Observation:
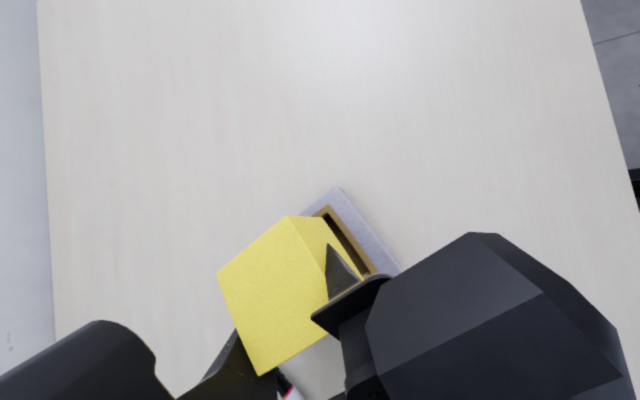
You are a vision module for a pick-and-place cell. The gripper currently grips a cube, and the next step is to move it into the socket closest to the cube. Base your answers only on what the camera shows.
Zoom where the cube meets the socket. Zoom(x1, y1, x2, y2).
zoom(240, 140, 440, 340)
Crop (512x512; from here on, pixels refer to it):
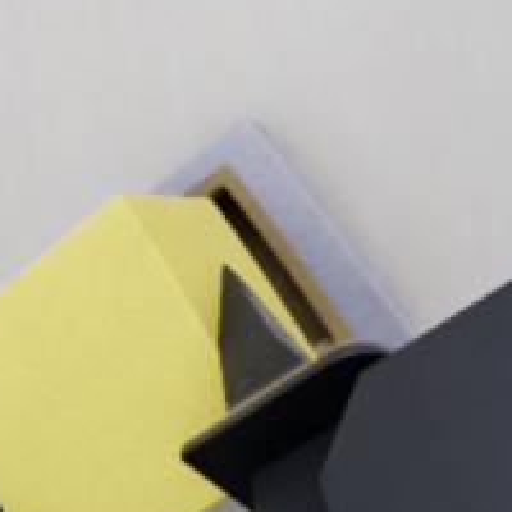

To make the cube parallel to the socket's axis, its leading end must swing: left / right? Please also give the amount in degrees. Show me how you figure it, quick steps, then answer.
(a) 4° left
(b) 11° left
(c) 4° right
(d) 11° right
Leading end at (187, 335)
50 mm back along its center line: (106, 385)
If it were straight, that would be at (120, 399)
The difference has a component of 14.4 px left
At about 4.2 px/mm, that's 14.4 / 4.2 = 3.4 mm
Its tail end leans asin(3.4 / 50) = 4° that way, so its leading end points right
Final answer: a

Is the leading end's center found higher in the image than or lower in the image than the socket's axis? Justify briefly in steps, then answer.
Leading end at (187, 335), socket at (204, 315)
Gap along the axis ≈ 14.8 mm
Pushed straight in, it lands at (200, 323)
Its miss has a component of 8.6 px down in the image
Scale that way ≈ 3.04 px/mm
Offset = 8.6 / 3.04 = 2.8 mm
Final answer: Lower

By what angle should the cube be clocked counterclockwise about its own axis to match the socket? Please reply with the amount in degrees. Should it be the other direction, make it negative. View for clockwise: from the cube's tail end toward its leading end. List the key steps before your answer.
Across its leading end, its midline runs from (136, 252) to (244, 428)
Matched to the socket, that would run from (135, 252) to (244, 427)
So it's rolled about 0°
Final answer: 0

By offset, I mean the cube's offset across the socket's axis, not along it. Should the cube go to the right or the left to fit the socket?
It should go to the right.

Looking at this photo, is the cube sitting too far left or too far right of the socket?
It's sitting too far left.

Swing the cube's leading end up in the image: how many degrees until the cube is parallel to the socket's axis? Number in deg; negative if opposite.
3

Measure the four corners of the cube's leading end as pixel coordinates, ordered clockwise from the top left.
(66, 304), (211, 195), (331, 372), (163, 479)

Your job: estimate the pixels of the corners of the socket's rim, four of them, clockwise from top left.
(84, 289), (224, 182), (341, 343), (185, 447)

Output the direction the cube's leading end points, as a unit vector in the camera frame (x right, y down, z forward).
[0.33, 0.09, 0.94]

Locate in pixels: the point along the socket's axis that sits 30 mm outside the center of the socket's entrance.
(176, 341)

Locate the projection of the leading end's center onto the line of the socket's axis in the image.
(191, 326)

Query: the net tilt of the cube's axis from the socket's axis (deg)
5
